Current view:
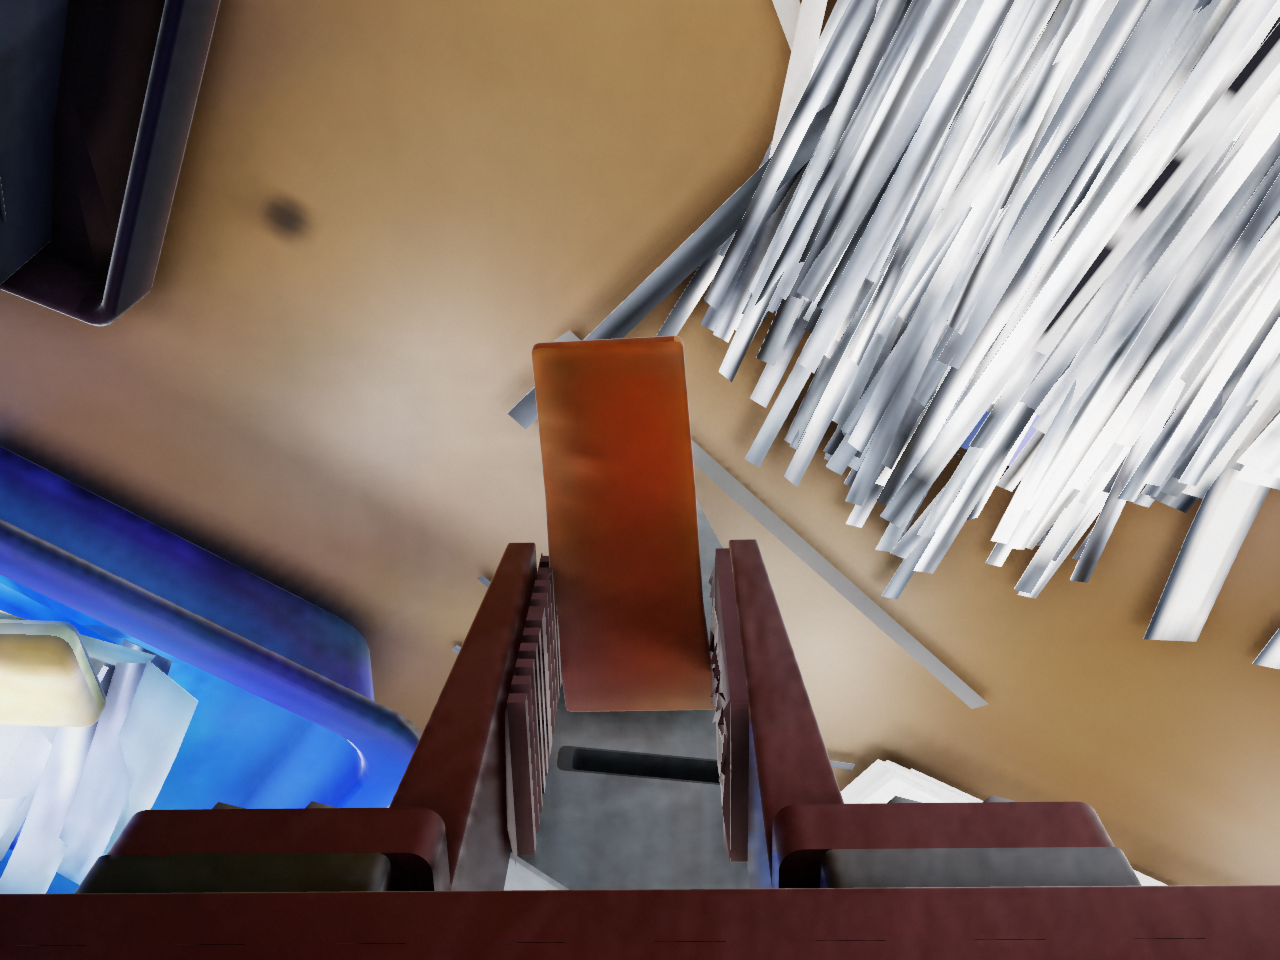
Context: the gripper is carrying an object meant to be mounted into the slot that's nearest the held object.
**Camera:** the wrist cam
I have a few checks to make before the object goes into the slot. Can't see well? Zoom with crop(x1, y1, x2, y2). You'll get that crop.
crop(380, 240, 980, 840)
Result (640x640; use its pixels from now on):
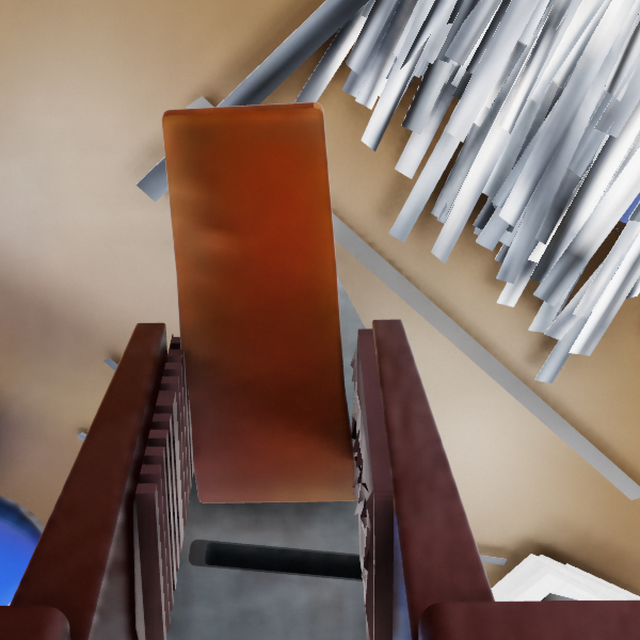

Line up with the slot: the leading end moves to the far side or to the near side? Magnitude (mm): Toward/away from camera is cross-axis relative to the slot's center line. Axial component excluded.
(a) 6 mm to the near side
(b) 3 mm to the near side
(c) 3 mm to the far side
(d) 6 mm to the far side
a

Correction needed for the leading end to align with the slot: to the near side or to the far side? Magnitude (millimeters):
6 mm to the near side

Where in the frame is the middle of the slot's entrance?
(290, 561)

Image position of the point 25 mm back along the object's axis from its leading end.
(266, 369)

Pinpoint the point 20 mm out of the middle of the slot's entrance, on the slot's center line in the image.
(300, 465)

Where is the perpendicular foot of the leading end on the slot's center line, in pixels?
(293, 530)

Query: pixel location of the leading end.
(279, 498)

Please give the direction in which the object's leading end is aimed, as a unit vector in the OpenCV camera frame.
[0.07, 0.79, 0.62]

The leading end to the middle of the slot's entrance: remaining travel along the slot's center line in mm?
7 mm

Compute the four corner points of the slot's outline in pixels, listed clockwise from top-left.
(206, 542), (375, 557), (375, 580), (203, 564)

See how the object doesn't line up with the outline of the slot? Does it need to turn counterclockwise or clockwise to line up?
clockwise

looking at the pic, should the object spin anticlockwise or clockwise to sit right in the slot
clockwise

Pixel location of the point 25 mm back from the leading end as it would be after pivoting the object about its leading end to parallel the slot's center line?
(291, 371)

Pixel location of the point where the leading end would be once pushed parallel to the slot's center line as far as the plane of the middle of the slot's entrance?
(276, 528)

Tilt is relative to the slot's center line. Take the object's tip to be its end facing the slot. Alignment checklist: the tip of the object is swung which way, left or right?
right

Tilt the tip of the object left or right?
Left

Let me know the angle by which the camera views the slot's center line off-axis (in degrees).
38

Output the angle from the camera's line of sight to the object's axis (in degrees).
42

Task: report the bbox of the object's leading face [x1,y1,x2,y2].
[198, 489, 359, 506]

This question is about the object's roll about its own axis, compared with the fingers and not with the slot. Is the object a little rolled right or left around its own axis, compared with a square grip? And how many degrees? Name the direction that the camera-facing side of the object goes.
1 degree left
